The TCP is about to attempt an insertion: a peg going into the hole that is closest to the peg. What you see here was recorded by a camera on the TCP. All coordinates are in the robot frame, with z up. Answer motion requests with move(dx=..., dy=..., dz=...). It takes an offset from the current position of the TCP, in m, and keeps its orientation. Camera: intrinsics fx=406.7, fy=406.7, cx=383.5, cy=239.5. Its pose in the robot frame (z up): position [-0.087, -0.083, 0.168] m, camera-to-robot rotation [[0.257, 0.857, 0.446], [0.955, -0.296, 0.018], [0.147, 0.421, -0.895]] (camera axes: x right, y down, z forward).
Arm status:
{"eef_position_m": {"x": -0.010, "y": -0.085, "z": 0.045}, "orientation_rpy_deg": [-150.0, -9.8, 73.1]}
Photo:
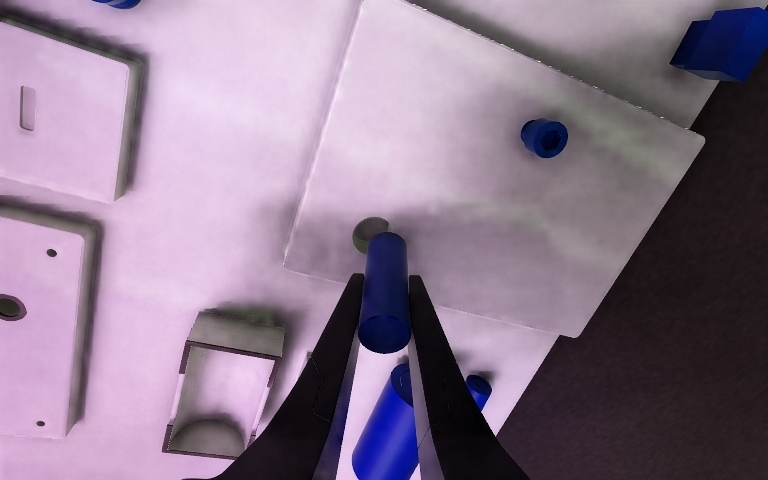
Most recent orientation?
[-150.0, -9.8, 73.1]
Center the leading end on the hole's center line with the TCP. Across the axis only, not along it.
move(dx=-0.006, dy=-0.004, dz=0.000)
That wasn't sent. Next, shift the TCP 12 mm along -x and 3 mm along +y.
move(dx=-0.012, dy=0.003, dz=0.000)
